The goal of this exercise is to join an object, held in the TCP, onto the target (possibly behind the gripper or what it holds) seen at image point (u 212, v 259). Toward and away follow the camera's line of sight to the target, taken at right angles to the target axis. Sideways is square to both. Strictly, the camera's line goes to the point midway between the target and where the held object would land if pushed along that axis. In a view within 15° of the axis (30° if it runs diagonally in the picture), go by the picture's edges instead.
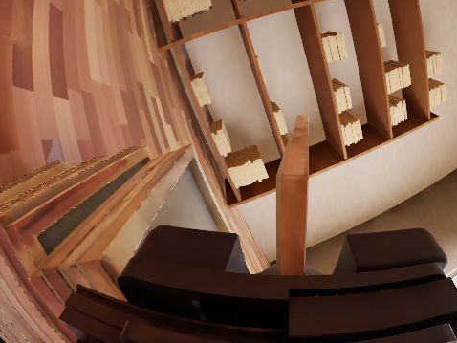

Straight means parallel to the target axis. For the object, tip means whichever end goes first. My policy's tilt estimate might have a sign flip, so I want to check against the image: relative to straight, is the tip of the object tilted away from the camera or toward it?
The tip is tilted away from the camera.

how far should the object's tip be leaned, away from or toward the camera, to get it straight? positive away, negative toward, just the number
-3°

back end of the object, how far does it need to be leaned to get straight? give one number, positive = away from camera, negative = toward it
+3°

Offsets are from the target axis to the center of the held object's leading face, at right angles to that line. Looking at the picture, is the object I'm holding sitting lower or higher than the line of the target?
higher

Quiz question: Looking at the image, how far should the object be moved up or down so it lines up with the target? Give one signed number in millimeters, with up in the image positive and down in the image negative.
-12.4 mm

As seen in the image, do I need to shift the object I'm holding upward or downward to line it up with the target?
downward

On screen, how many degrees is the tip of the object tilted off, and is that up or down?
25°, up

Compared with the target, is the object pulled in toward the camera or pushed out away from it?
Pushed out
